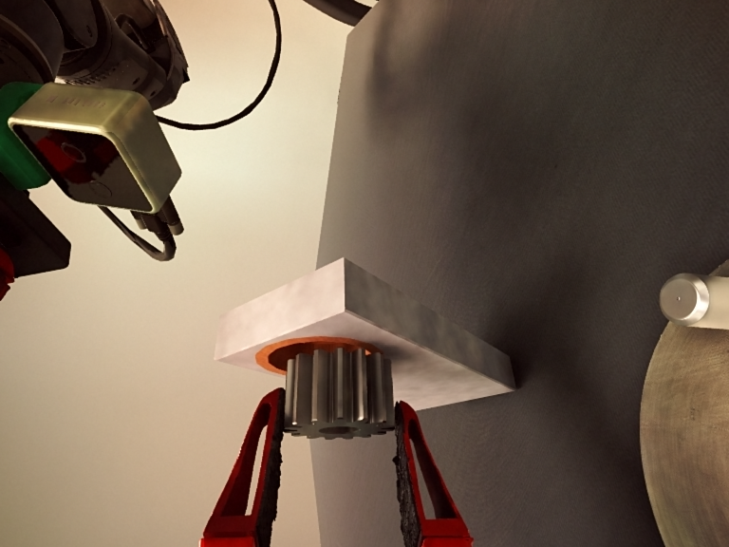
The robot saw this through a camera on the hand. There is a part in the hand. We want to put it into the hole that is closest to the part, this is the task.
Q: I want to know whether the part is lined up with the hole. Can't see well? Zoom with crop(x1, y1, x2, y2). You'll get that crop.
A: crop(190, 180, 480, 470)
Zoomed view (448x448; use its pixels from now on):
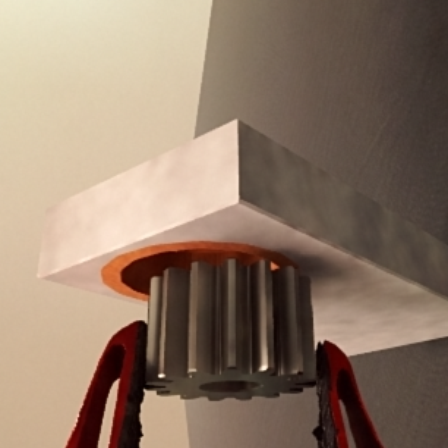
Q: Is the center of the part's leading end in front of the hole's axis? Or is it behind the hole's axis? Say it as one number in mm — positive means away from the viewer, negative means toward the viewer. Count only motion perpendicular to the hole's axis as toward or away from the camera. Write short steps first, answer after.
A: Leading end at (230, 285), hole at (201, 277)
Gap along the axis ≈ 4.2 mm
Pushed straight in, it lands at (230, 269)
Its miss has a component of 7.5 px toward the viewer
Scale that way ≈ 1.22 px/mm
Offset = 7.5 / 1.22 = 6.1 mm
Final answer: -6.1
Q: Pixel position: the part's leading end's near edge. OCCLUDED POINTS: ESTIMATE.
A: (232, 257)
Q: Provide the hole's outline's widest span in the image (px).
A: 160
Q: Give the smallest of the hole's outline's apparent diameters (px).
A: 52
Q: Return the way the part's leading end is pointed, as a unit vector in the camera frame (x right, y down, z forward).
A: [-0.03, -0.87, 0.50]
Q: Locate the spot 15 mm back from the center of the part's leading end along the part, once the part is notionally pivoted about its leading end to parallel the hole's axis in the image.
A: (231, 343)
